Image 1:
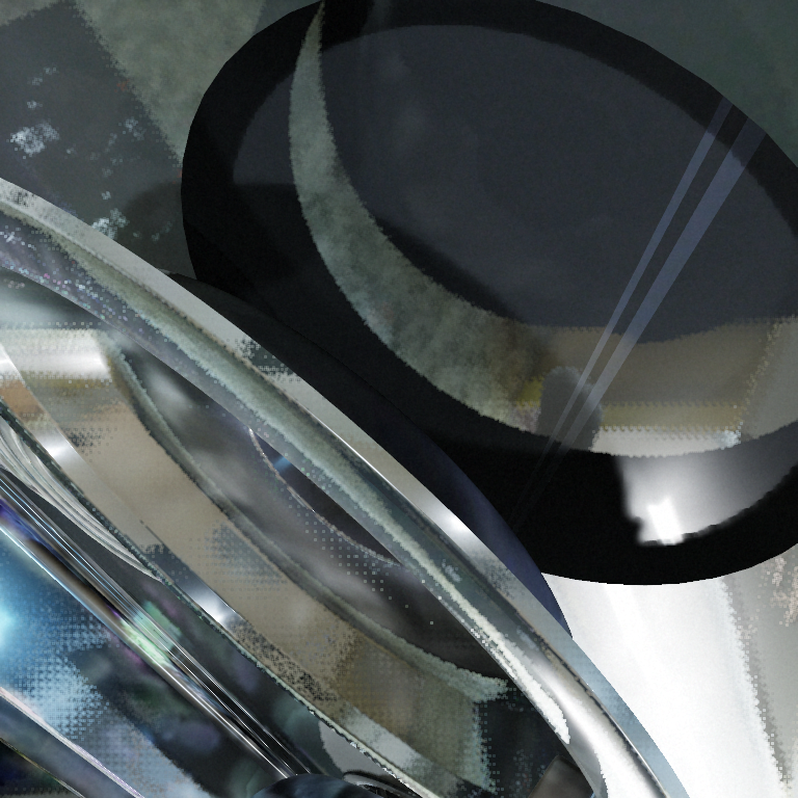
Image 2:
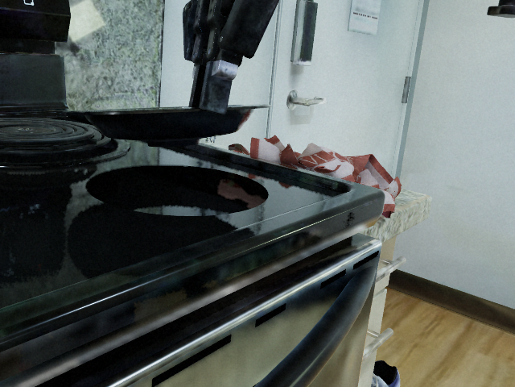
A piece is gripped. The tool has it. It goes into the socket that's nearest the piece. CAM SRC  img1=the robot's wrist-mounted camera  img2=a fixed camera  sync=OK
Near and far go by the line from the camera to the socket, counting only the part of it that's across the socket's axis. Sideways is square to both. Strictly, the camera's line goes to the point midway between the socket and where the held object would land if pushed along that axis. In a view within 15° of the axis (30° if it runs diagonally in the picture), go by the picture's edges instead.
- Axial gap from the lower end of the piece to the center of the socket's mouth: 39.1 mm
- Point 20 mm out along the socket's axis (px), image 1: (432, 419)
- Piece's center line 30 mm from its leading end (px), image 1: (258, 573)

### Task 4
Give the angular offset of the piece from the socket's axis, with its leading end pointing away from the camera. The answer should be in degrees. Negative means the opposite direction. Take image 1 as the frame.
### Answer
-7

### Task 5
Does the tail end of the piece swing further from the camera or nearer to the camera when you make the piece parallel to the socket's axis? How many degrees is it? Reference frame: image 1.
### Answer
Nearer, 7°
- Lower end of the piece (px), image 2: (173, 144)
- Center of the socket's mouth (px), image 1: (469, 363)

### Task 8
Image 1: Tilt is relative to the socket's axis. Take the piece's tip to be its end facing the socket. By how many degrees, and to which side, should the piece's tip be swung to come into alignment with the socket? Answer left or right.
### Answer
6 degrees, left

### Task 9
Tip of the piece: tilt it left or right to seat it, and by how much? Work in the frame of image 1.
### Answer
Left by 6°
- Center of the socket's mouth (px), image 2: (179, 187)
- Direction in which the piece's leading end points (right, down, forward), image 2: [0.03, 0.98, 0.18]
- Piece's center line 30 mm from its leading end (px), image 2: (171, 112)
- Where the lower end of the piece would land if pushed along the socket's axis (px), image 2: (172, 184)

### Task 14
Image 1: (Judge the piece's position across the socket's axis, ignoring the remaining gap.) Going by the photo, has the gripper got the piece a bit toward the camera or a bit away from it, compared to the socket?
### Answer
A bit away from the camera, 8.2 mm.

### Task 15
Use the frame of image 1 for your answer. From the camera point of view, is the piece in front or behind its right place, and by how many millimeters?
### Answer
Behind, 8.2 mm
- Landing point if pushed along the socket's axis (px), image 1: (427, 360)
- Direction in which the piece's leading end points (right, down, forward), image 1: [0.59, -0.66, 0.46]
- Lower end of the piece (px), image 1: (348, 471)
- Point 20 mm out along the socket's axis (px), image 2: (180, 166)

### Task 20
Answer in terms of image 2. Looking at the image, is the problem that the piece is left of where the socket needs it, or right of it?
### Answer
It's left of it.

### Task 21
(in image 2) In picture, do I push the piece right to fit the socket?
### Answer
Yes
